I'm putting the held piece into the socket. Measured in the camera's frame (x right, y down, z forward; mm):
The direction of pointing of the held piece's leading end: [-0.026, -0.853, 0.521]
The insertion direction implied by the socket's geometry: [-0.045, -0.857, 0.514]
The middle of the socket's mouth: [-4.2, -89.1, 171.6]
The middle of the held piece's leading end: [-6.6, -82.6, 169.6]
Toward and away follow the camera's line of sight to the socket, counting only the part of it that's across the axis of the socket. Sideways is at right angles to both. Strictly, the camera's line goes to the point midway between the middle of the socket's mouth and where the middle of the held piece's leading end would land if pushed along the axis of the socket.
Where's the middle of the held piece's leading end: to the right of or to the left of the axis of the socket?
left
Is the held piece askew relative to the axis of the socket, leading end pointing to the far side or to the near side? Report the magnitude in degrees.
0 deg
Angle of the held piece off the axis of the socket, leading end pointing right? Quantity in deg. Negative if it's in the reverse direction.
1
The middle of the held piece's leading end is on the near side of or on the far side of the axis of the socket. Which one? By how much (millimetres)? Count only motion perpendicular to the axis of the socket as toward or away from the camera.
1.6 mm to the far side
